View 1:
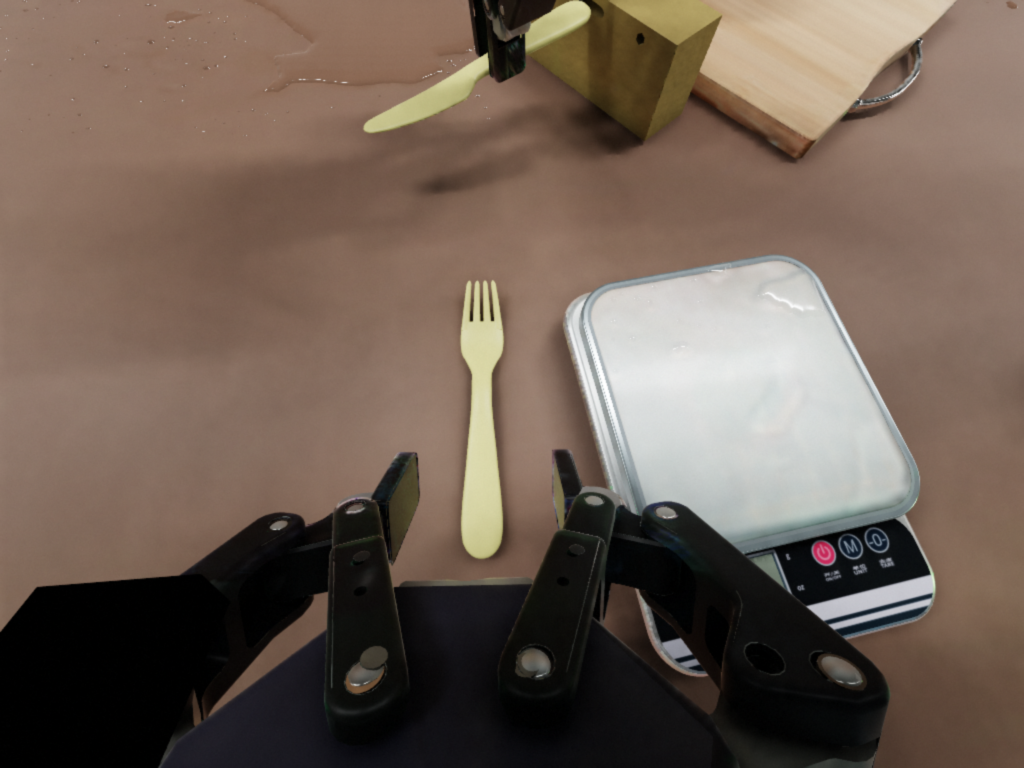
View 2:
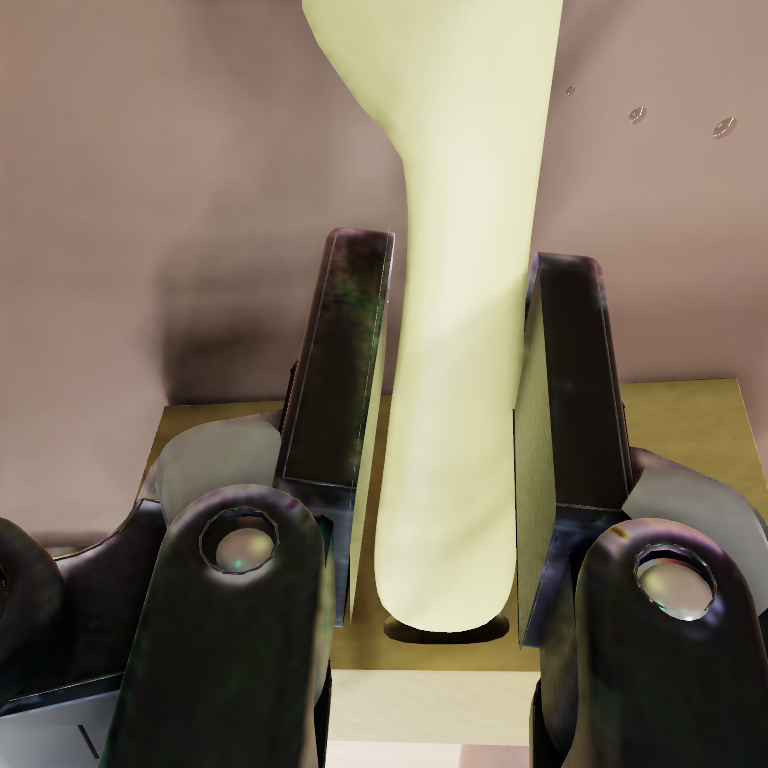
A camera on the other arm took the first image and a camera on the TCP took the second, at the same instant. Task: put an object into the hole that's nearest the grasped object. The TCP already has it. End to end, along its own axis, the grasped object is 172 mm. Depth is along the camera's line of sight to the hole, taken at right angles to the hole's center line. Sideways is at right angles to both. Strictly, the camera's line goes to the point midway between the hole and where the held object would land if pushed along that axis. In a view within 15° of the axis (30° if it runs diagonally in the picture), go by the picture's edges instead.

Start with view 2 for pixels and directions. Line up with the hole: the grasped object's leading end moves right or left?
Right

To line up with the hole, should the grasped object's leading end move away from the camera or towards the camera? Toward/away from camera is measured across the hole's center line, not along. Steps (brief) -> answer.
View 2: leading end at (439, 625), hole at (445, 626)
View 1: leading end at (587, 6), hole at (591, 6)
Let g be the gap along the axis, d the offset away from view 2's camera, and s the offset to the right in view 2
s ≈ -1.1 mm
In view 2 it looks 0.3 mm out along the axis: 0.4 g + 0.92 d + 0.01 s = 0.3
In view 1 it looks 2.1 mm out along the axis: 0.72 g + 0.28 d + 0.64 s = 2.1
Solving: g = 4.5 mm, d = -1.6 mm
So: Away

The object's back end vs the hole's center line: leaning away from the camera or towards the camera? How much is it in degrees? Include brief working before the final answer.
Leading end at (439, 625)
50 mm back along its center line: (456, 443)
If it were straight, that would be at (397, 473)
The difference has a component of 17.6 px away from the camera
At about 6.04 px/mm, that's 17.6 / 6.04 = 2.9 mm
Its back end leans asin(2.9 / 50) = 3° that way, so its leading end points towards the camera
So: Away, 3 deg

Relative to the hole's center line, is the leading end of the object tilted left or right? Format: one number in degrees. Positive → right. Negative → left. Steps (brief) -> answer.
Leading end at (439, 625)
50 mm back along its center line: (456, 443)
If it were straight, that would be at (397, 473)
The difference has a component of 65.0 px right
At about 7.36 px/mm, that's 65.0 / 7.36 = 8.8 mm
Its back end leans asin(8.8 / 50) = 10° that way, so its leading end points left
So: -10
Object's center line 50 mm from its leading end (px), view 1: (525, 41)
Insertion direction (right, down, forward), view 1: [0.74, -0.63, 0.23]
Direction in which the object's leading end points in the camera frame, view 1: [0.83, -0.54, 0.09]
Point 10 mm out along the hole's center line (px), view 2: (439, 603)
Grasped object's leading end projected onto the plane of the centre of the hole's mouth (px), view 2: (442, 635)
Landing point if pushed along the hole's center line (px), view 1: (592, 3)
